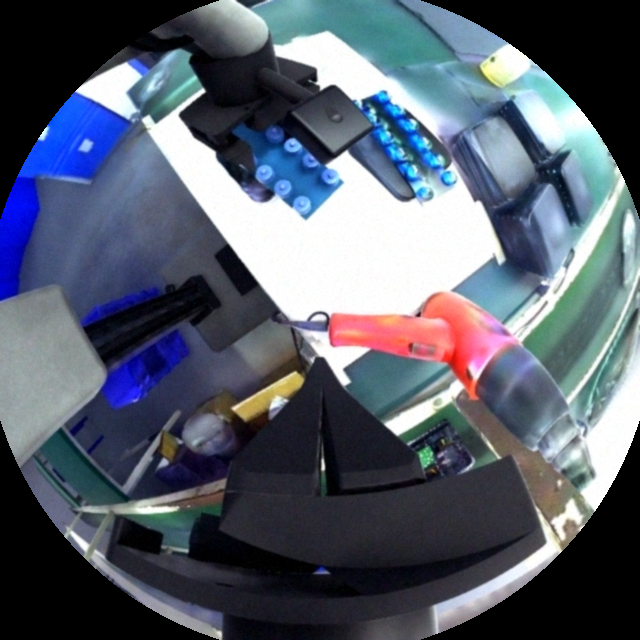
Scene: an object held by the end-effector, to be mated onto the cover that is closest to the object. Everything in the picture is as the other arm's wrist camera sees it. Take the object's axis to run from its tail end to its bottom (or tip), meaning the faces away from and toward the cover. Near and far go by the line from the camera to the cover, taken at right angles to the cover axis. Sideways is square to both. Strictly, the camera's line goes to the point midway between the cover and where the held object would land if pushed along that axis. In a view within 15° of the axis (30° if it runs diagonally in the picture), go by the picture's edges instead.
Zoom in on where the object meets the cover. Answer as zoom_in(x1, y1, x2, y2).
zoom_in(140, 20, 400, 280)
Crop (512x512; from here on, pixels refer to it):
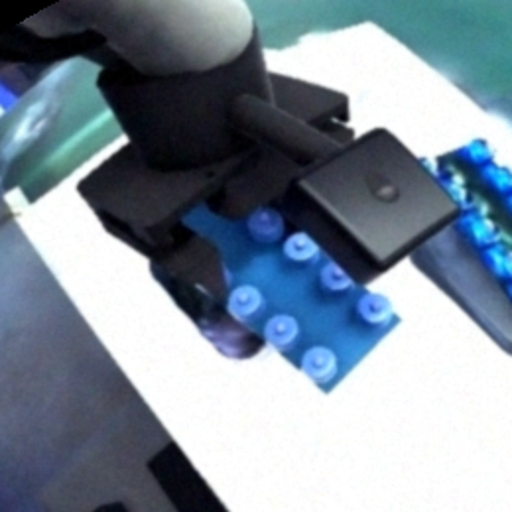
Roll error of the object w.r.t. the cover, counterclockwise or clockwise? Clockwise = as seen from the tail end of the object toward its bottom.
counterclockwise
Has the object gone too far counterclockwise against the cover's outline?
Yes
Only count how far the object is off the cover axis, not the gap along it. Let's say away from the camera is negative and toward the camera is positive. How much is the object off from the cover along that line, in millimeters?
+21 mm
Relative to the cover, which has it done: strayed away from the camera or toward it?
toward
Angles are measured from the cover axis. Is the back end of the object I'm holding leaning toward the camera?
Yes.
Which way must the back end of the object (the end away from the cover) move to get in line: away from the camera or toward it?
Away from the camera
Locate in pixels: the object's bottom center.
(260, 270)
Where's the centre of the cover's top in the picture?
(254, 254)
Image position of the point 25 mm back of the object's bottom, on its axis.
(252, 255)
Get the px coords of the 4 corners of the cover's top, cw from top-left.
(137, 259), (275, 158), (384, 263), (235, 372)
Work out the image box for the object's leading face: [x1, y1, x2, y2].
[136, 173, 401, 395]
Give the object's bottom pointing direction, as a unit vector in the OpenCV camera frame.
[-0.03, -0.32, 0.95]
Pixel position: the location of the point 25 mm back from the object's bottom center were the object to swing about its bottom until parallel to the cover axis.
(252, 254)
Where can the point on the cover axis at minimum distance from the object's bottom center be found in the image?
(249, 243)
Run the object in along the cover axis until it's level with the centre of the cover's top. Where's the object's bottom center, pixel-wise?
(264, 280)
